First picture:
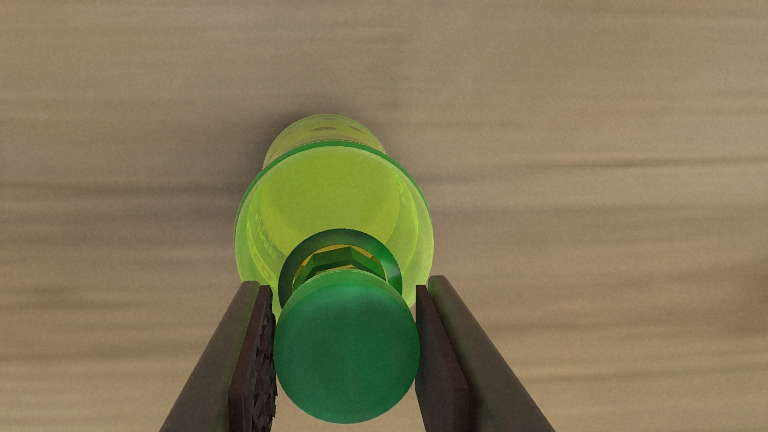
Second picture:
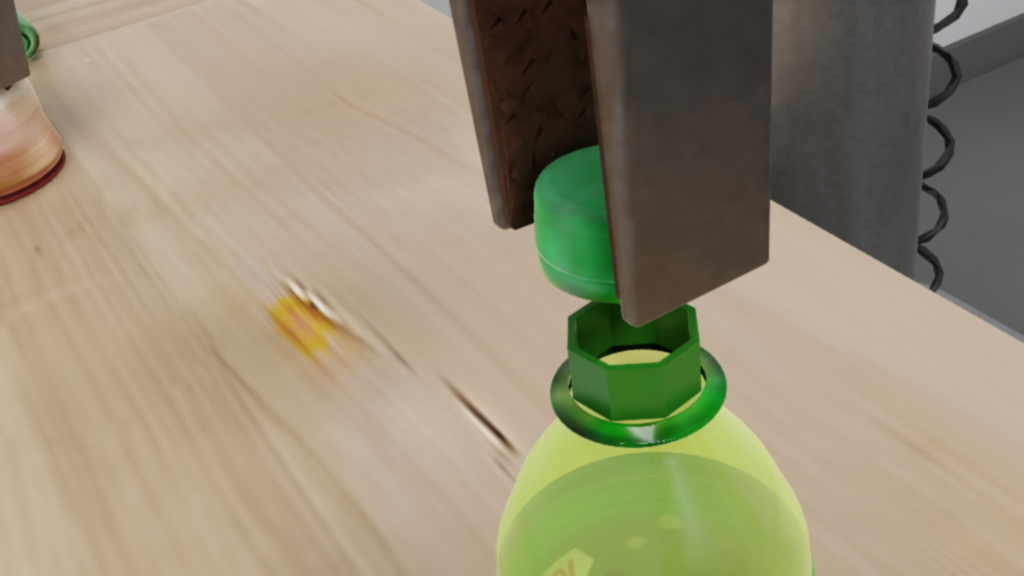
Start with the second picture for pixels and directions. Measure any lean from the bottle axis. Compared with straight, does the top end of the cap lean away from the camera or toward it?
away

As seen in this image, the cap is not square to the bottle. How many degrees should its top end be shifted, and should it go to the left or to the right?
3 degrees, to the left
